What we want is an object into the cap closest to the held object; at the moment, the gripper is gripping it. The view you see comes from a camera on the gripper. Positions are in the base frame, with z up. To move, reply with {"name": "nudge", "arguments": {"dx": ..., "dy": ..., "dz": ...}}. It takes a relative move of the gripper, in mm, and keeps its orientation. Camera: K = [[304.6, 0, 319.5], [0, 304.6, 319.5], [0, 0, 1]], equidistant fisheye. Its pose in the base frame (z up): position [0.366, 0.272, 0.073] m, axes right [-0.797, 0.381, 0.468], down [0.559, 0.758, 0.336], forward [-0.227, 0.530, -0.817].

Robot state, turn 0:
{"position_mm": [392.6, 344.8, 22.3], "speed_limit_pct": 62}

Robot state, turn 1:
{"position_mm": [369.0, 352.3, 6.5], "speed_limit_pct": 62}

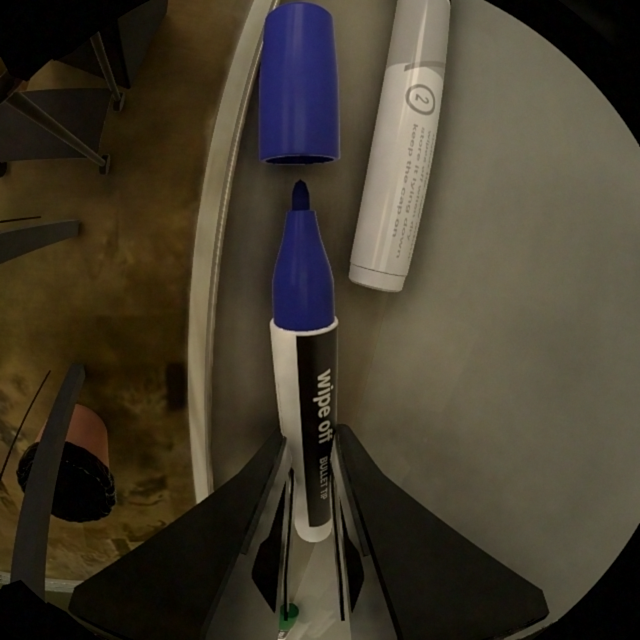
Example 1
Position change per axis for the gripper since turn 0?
[-23.6, 7.5, -15.8]
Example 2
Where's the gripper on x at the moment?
369.0
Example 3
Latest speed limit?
62%
